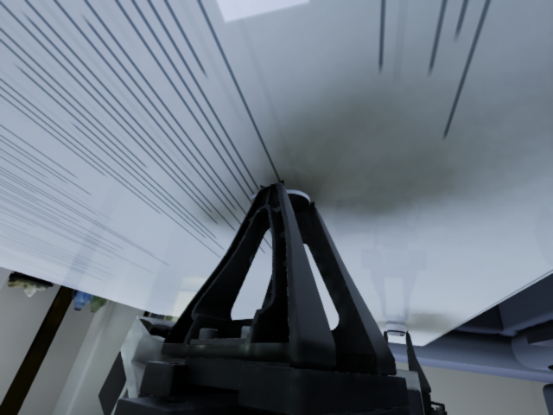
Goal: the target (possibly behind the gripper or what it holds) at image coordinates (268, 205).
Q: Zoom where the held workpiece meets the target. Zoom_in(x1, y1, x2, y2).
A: zoom_in(220, 130, 360, 270)
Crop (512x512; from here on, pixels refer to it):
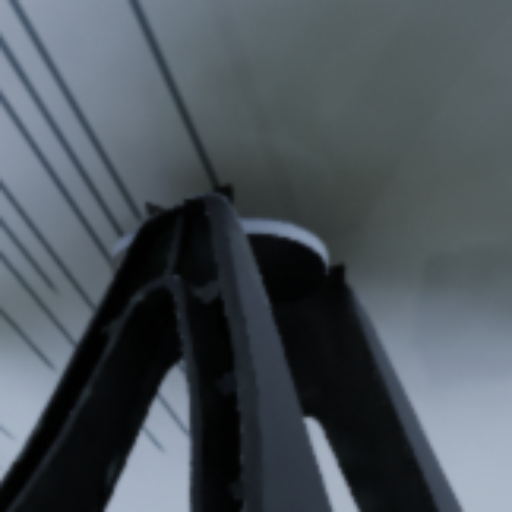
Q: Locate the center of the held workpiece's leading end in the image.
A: (253, 252)
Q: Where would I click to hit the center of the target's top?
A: (177, 277)
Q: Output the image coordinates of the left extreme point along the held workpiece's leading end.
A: (180, 247)
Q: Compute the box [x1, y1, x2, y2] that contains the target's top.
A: [109, 241, 244, 309]
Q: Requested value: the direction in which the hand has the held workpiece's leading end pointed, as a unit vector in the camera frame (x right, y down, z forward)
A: [0.03, -0.87, 0.49]
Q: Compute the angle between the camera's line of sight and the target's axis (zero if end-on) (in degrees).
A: 61.2
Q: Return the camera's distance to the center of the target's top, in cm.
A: 14.9 cm
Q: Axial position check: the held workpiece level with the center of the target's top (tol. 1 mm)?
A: yes
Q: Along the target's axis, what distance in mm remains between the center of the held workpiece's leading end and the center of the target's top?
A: 1 mm
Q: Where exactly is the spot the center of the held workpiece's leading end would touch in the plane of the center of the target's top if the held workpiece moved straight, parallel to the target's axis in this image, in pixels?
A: (254, 247)
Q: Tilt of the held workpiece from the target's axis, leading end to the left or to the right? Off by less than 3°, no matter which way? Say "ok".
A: left
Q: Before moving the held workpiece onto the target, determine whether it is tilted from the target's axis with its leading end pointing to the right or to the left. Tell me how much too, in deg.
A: 5.9° left
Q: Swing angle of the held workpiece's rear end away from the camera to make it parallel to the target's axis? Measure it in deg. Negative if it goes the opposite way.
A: 1.0
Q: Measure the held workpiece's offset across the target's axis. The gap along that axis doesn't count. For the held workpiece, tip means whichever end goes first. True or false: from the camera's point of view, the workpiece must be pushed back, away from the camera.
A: True
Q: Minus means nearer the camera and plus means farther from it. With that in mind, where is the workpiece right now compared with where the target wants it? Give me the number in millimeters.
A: -12 mm
